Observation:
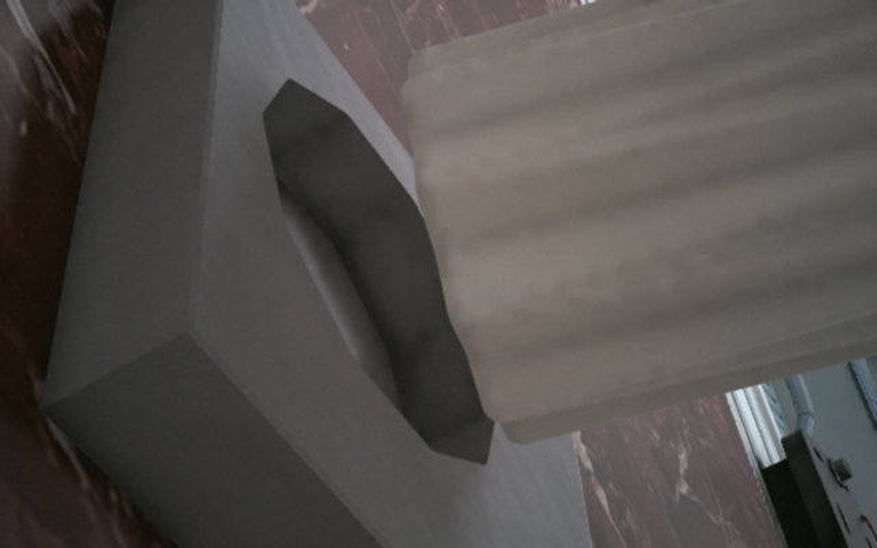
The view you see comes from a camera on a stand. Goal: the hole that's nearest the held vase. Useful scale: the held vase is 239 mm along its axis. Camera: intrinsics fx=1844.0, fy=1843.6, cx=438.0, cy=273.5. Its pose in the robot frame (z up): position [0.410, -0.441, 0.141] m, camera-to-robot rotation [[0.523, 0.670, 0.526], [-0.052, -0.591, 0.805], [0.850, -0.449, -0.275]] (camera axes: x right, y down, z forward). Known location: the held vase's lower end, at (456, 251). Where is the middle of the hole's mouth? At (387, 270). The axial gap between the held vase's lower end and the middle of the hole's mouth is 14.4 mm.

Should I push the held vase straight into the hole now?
No. Tilt the held vase's back end 13 degrees up in the image and 8 degrees toward the camera, pivoting on its leading end. Shift the held vase 0.32 cm up in the image. Then guide it straight in.
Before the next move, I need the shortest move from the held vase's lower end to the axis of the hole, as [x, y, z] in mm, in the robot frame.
[-3.6, 0.3, 0.0]
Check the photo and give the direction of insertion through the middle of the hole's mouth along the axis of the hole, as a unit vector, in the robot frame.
[0.00, 0.00, -1.00]
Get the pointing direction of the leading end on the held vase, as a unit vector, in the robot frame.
[-0.26, 0.01, -0.97]
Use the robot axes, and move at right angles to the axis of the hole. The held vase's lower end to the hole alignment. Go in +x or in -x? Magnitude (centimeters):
-x, 0.36 cm
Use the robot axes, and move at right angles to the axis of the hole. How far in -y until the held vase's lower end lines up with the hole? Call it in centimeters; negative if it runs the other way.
-0.03
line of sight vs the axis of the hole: 73 degrees
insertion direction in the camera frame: [-0.85, 0.45, 0.27]
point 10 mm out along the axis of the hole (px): (428, 248)
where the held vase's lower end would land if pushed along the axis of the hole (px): (396, 283)
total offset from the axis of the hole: 0.37 cm
